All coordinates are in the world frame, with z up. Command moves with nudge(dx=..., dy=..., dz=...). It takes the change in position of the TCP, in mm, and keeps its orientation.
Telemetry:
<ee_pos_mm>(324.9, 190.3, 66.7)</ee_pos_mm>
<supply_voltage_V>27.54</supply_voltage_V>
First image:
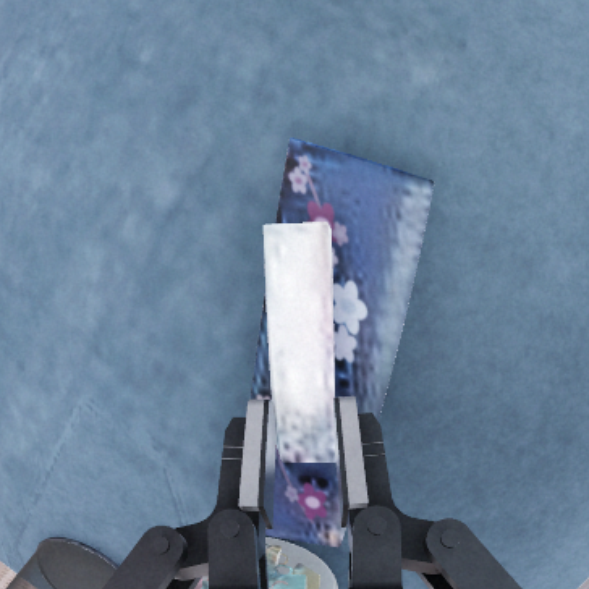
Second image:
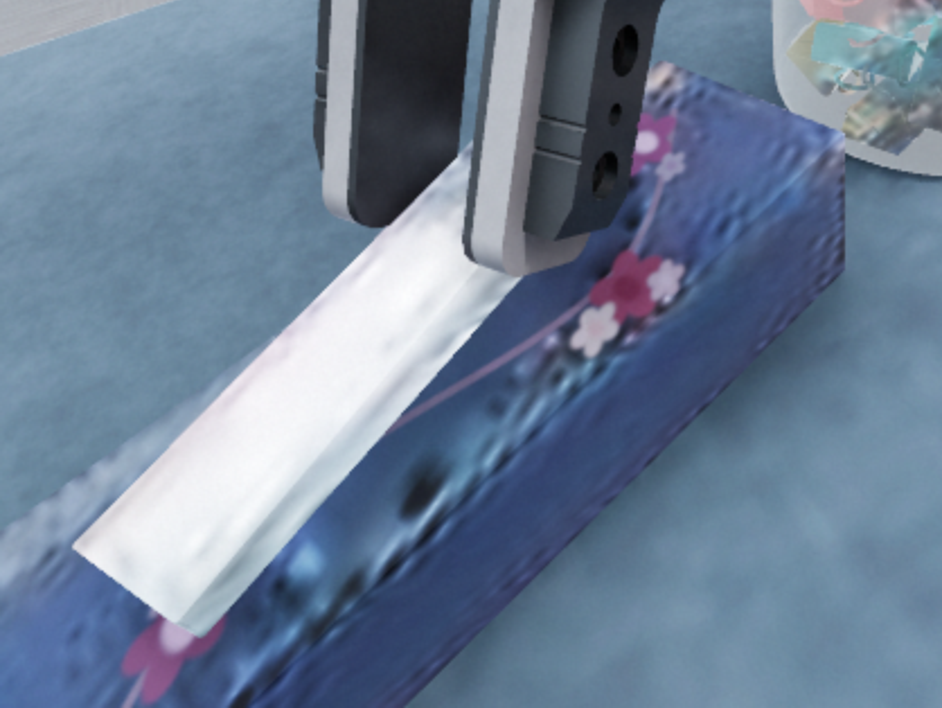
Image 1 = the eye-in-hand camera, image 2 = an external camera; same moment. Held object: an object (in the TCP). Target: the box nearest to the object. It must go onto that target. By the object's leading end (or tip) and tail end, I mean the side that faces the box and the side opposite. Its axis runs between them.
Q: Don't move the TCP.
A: nudge(dx=0.0, dy=0.0, dz=0.0)
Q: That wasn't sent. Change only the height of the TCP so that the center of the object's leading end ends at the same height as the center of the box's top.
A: nudge(dx=0.0, dy=0.0, dz=-16.3)
